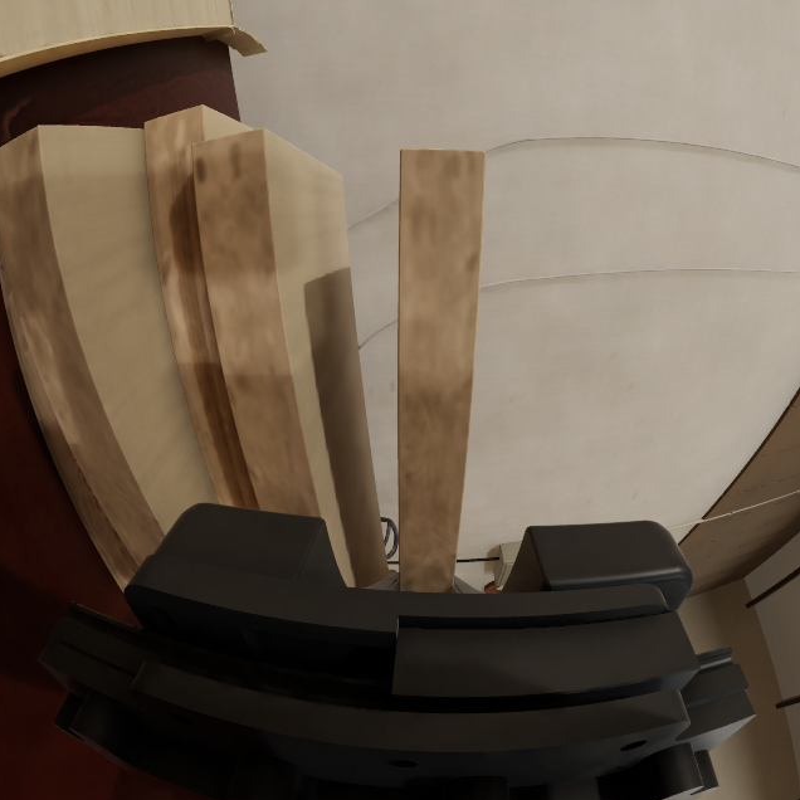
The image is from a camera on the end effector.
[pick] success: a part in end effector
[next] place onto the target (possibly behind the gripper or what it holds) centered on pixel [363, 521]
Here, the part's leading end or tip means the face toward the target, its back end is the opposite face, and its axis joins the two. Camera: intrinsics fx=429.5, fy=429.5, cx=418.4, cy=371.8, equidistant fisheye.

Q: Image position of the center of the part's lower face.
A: (411, 518)
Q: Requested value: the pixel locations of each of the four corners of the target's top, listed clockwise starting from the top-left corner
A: (264, 125), (342, 174), (396, 615), (395, 757)
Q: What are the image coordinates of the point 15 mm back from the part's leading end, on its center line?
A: (445, 519)
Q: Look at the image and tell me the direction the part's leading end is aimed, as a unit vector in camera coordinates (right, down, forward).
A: [-1.00, -0.04, 0.05]
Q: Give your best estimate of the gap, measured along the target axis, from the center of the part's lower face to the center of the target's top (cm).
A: 2.0 cm
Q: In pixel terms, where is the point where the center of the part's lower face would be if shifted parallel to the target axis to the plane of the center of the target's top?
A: (366, 520)
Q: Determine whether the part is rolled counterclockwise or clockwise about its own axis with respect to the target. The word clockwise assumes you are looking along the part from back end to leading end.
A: counterclockwise
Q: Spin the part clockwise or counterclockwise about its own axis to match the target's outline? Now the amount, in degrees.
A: clockwise, 2°
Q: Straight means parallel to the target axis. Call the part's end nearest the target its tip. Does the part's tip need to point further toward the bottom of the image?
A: Yes
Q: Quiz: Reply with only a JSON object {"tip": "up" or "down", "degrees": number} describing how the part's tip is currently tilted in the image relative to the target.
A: {"tip": "up", "degrees": 7}
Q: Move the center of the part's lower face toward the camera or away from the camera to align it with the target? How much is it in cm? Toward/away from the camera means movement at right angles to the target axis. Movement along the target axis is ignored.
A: Unclear from this view: somewhere between 1.5 cm toward and 0.1 cm away. A closer look or another angle would help.
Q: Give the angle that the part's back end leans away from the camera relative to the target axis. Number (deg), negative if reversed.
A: -1
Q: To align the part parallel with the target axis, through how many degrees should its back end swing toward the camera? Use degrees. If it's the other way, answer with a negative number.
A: -1
